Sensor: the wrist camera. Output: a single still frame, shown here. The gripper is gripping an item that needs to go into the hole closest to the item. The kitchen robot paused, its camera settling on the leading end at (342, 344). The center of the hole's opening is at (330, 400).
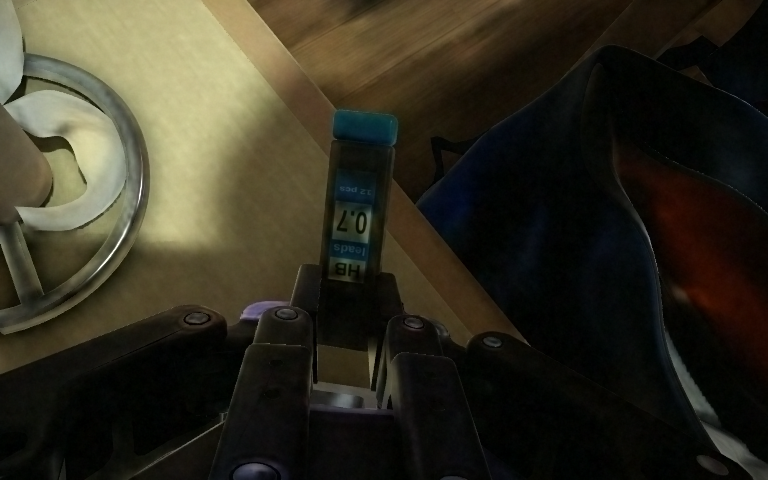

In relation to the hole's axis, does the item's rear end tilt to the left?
yes
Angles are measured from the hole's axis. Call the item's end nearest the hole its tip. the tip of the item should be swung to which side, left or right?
left
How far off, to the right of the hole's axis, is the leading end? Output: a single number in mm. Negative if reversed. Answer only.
0.4
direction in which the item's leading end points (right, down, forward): [-0.11, 0.98, 0.15]
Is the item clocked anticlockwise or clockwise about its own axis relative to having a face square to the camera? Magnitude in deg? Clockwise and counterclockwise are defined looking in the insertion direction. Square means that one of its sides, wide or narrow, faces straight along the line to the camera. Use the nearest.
clockwise, 10 deg
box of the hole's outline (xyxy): [294, 387, 365, 414]
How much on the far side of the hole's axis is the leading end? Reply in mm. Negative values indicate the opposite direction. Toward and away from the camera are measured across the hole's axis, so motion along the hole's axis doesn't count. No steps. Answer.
0.0
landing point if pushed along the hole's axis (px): (331, 400)
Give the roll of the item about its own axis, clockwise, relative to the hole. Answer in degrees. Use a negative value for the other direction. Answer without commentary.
13
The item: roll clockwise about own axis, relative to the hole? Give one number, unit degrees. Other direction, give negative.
13
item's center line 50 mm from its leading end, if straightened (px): (372, 194)
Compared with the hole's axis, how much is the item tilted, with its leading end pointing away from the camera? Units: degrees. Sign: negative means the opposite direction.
2
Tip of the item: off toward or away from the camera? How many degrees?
Away, 2°
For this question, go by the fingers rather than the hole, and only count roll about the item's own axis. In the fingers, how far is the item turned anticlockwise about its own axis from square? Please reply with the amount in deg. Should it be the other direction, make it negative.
-12
